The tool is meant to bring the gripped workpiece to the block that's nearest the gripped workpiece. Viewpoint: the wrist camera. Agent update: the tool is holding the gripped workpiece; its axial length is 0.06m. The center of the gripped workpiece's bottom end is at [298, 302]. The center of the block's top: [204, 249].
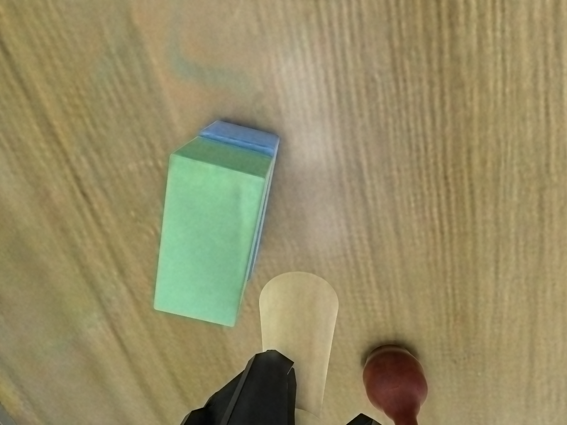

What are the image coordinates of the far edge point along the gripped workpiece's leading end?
[288, 331]
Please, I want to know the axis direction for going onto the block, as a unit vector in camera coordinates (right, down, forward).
[0.06, -0.37, 0.93]
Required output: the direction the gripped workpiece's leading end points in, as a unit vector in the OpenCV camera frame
[0.07, -0.43, 0.90]
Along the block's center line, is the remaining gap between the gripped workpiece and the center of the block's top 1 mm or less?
No
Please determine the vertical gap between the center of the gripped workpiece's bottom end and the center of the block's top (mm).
5.4 mm
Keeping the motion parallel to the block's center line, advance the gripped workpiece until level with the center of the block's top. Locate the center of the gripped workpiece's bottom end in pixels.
[298, 292]
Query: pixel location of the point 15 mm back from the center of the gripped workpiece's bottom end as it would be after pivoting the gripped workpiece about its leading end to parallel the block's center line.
[297, 334]
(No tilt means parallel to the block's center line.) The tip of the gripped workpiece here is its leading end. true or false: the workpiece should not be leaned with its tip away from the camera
false
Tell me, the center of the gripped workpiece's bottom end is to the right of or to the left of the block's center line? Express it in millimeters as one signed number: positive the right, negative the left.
+33.6
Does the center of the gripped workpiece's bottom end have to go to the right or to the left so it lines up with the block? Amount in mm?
Left, 33.6 mm
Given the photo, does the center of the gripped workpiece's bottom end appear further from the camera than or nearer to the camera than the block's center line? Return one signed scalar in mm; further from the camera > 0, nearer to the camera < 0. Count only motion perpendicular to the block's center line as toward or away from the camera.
+7.5
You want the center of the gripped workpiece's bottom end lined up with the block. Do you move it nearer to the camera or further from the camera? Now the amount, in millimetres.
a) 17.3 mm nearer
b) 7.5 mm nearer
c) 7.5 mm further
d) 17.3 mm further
b
